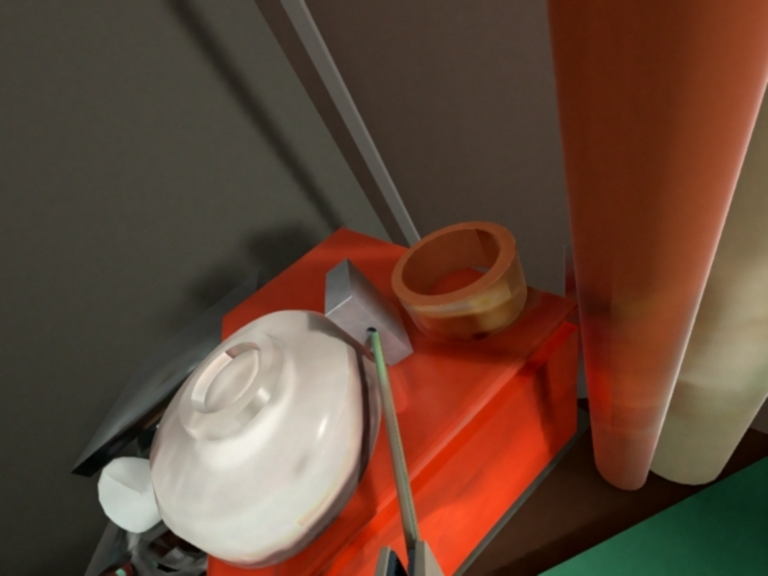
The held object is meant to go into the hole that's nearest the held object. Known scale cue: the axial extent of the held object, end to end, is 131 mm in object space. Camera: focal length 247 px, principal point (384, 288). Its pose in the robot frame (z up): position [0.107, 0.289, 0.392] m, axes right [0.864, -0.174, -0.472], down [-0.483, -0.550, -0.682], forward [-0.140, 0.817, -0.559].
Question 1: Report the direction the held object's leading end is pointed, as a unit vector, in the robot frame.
[0.10, 0.97, 0.20]

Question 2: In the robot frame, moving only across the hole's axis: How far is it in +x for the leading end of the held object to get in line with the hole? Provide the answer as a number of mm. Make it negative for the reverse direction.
-2

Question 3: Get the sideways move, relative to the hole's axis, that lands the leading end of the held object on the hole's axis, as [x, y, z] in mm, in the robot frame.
[-1.6, 0.0, 3.0]

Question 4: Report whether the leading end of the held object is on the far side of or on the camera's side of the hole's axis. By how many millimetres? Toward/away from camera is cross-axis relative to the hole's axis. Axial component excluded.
far side, 2 mm

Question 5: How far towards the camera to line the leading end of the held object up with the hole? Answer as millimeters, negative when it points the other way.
2

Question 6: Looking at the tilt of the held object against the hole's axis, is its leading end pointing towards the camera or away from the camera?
towards

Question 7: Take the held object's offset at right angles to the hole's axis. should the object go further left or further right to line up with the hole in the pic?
further left

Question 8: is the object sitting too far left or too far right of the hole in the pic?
too far right

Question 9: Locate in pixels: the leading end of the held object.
(375, 334)

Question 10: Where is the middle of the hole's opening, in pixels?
(370, 331)

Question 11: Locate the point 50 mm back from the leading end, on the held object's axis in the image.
(388, 408)

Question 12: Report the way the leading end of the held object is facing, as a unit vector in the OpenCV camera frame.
[-0.18, -0.72, 0.67]

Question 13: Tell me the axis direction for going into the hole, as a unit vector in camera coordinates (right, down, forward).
[-0.17, -0.55, 0.82]

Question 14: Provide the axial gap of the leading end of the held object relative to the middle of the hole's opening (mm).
2 mm

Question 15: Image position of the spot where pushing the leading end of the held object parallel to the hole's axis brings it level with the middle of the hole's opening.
(374, 332)

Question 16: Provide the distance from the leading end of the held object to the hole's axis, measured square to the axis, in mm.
3 mm
